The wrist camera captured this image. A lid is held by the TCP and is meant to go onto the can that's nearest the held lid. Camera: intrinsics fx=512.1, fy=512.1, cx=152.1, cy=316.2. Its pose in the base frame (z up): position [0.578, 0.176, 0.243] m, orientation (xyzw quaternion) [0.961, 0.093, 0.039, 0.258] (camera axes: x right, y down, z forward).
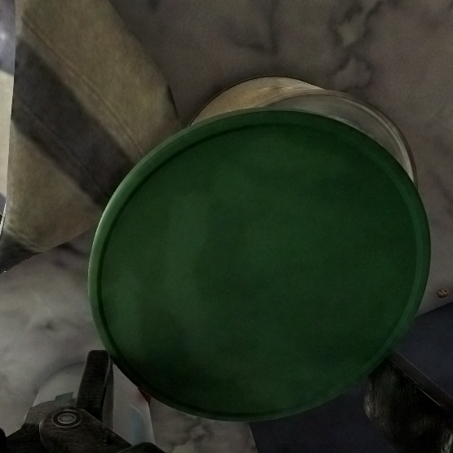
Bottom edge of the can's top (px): [284, 319]
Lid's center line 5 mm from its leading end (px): [256, 289]
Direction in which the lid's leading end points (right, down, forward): [-0.02, -0.49, 0.87]
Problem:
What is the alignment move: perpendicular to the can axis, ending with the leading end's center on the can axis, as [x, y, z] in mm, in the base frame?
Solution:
[26.3, 6.1, 0.0]
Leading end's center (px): [253, 281]
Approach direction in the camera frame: [-0.03, -0.50, 0.86]
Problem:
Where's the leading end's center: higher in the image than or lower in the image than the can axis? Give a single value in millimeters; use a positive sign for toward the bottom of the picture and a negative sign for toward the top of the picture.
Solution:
+1
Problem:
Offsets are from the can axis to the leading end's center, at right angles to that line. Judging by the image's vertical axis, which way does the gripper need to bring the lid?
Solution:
Up
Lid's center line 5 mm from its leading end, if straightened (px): [256, 289]
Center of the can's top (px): [299, 217]
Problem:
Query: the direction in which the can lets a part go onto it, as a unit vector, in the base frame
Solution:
[0.00, 0.00, -1.00]
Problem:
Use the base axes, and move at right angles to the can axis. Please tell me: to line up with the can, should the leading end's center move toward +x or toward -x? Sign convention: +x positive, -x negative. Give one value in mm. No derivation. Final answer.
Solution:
+26
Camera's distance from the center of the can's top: 19.9 cm
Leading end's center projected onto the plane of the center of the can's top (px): [226, 220]
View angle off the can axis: 25.6 degrees
